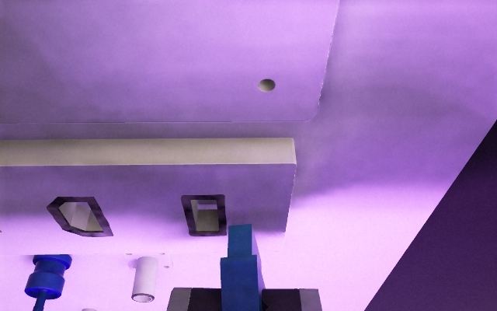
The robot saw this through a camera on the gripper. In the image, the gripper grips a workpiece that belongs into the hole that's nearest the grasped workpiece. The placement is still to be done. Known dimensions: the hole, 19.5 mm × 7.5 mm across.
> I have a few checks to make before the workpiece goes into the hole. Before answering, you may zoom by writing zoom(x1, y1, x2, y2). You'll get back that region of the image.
zoom(180, 130, 350, 300)
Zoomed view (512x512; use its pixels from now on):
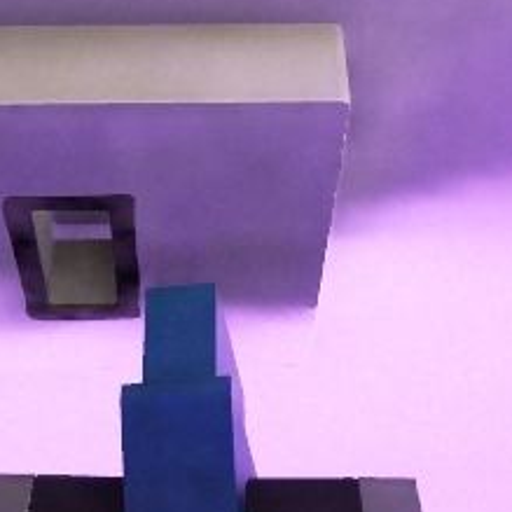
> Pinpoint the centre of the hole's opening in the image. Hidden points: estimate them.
(76, 263)
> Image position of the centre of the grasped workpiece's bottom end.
(197, 344)
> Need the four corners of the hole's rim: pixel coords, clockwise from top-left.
(28, 210), (109, 209), (119, 309), (48, 310)
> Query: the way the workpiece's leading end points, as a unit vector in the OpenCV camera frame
[0.00, -0.69, 0.73]
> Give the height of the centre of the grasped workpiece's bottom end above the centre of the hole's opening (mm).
8.9
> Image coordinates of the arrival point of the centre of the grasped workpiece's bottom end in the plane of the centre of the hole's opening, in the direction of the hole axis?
(196, 262)
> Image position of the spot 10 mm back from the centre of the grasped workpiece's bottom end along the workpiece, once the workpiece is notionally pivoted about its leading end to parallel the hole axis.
(199, 447)
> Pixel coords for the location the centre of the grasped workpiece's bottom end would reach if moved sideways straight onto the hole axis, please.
(72, 345)
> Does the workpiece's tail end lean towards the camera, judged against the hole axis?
yes
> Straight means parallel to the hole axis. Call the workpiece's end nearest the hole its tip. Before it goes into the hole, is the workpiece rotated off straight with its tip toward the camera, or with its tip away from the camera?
It's rotated with its tip away from the camera.
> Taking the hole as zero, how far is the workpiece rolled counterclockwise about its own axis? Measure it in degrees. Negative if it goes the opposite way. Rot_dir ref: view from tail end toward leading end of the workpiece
+10
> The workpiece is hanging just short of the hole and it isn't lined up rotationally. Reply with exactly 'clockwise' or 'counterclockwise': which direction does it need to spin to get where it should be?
clockwise
